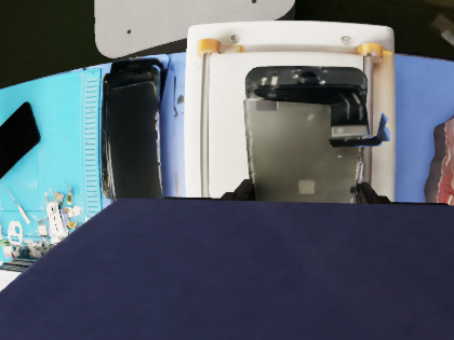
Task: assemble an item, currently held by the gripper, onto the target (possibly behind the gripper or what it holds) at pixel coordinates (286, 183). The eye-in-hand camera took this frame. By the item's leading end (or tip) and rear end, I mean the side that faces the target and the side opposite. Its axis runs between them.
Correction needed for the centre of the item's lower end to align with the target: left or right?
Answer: Left

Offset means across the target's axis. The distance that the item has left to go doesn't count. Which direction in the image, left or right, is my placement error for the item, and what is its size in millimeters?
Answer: Right, 11 mm

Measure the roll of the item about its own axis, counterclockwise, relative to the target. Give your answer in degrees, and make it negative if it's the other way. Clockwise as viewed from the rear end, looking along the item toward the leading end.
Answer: 0

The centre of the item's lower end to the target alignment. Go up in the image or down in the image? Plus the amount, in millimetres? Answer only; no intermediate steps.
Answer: 5 mm down

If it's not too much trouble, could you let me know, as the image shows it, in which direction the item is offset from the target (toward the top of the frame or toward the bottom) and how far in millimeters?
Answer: Toward the top of the frame, 5 mm

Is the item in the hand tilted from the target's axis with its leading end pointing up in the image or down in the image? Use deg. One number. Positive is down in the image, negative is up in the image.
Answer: -24

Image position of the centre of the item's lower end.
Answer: (305, 183)

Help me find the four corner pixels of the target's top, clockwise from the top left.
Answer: (209, 53), (363, 53), (359, 302), (218, 306)

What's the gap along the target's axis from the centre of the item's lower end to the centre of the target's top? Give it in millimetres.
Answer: Unclear from nearly end-on: roughly 31 to 56 mm. A side view would settle it.

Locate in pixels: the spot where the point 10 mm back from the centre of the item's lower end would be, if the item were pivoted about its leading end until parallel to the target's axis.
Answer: (306, 185)

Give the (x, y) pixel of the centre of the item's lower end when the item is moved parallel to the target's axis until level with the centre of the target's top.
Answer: (301, 175)

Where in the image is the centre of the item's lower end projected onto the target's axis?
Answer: (286, 193)

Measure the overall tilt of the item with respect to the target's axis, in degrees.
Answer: 25
